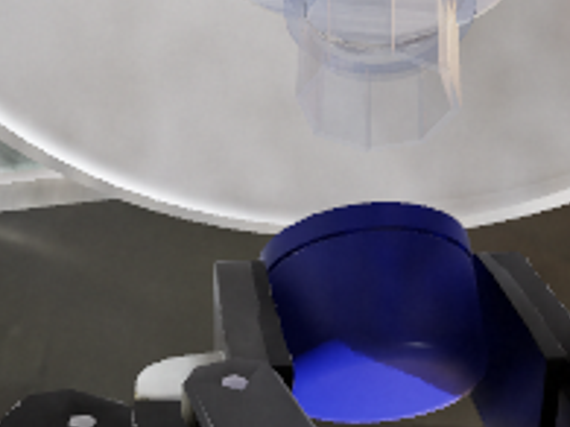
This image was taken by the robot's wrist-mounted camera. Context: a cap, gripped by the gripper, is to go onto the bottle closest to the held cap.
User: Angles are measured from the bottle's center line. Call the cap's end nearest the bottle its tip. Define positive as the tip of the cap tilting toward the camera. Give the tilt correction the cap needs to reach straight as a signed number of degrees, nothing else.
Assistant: -4
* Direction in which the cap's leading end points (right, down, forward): [-0.05, -0.89, 0.46]
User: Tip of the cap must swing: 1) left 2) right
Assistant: 2
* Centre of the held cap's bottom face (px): (363, 256)
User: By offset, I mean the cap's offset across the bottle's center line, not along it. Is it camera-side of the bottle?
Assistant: No.
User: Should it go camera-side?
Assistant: Yes.
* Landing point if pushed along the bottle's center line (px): (365, 120)
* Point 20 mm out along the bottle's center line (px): (377, 208)
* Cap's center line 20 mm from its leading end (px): (379, 378)
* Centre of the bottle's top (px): (378, 104)
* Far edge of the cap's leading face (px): (362, 302)
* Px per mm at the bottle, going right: 6.3
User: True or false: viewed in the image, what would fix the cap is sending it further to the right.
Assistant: True
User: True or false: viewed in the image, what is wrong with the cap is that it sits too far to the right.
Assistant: False
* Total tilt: 8°
